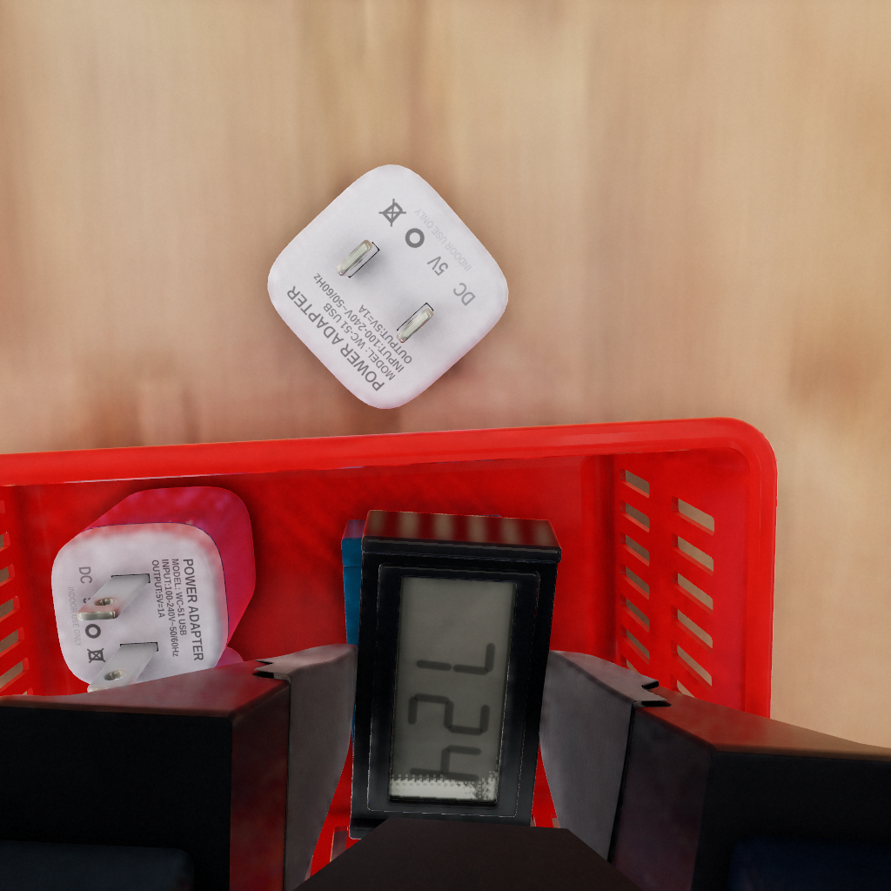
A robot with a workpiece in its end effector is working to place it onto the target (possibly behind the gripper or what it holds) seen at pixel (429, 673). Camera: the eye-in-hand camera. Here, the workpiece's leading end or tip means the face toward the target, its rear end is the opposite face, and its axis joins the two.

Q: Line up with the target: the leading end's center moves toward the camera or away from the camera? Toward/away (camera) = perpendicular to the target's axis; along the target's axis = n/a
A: away

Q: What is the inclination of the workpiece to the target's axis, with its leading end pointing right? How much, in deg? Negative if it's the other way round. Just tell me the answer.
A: 1

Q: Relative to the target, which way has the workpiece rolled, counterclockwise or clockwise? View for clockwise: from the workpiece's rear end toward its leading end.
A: clockwise

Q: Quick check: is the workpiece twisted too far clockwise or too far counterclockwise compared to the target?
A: clockwise

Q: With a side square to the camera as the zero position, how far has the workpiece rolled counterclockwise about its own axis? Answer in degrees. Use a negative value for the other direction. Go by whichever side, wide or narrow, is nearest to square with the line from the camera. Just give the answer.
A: -6

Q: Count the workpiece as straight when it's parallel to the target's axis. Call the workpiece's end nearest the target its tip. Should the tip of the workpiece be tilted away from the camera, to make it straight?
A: Yes

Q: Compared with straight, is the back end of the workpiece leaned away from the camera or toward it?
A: Away from the camera

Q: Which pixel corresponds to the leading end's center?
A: x=449, y=659

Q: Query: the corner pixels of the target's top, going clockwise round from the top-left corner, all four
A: x=339, y=538, x=509, y=532, x=513, y=799, x=354, y=806

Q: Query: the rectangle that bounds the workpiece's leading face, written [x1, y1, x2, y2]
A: [355, 508, 550, 796]

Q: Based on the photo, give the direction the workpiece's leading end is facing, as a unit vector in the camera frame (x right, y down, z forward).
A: [-0.02, -0.25, 0.97]

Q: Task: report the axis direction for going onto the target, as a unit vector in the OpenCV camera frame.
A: [-0.03, -0.19, 0.98]

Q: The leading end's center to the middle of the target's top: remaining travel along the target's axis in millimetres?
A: 11.7 mm

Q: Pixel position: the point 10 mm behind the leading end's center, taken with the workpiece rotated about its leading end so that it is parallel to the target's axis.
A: x=451, y=683

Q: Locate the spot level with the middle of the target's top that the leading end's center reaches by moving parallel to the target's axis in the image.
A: x=446, y=633
